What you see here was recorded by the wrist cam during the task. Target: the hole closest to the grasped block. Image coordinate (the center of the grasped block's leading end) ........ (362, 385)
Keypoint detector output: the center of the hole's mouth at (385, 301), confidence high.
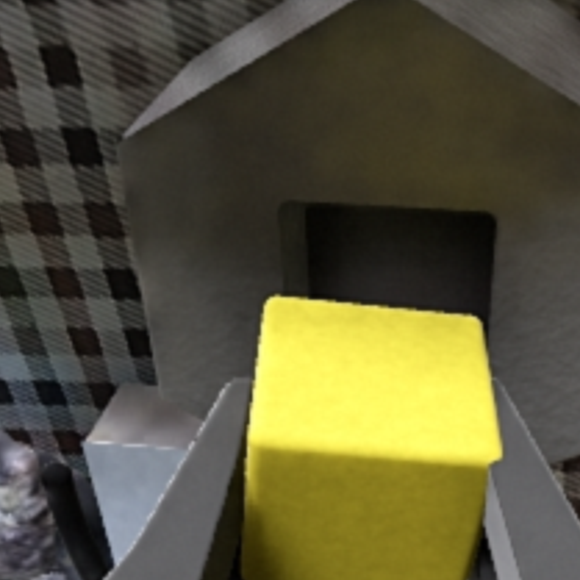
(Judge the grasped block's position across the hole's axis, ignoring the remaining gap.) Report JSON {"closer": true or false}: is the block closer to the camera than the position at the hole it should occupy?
{"closer": false}
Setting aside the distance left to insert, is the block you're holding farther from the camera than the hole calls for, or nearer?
Farther
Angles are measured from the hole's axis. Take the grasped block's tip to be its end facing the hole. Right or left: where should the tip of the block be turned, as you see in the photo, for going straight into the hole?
right
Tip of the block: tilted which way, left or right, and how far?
9° to the left
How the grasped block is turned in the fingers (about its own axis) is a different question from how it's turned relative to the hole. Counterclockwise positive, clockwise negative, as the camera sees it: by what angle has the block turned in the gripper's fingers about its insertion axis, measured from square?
-8°
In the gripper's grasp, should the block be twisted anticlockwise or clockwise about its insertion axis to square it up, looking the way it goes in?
Anticlockwise
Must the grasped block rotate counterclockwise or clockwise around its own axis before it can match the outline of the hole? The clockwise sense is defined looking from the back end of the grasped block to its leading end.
Counterclockwise
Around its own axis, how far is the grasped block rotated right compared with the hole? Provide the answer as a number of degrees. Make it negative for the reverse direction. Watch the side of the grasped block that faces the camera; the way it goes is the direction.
8
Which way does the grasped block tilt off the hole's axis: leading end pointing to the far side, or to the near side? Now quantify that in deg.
Near side, 1°
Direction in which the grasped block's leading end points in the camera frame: [0.02, -0.66, 0.75]
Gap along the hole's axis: 18 mm
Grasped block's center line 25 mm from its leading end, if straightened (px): (326, 513)
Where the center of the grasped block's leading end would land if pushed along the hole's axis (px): (382, 314)
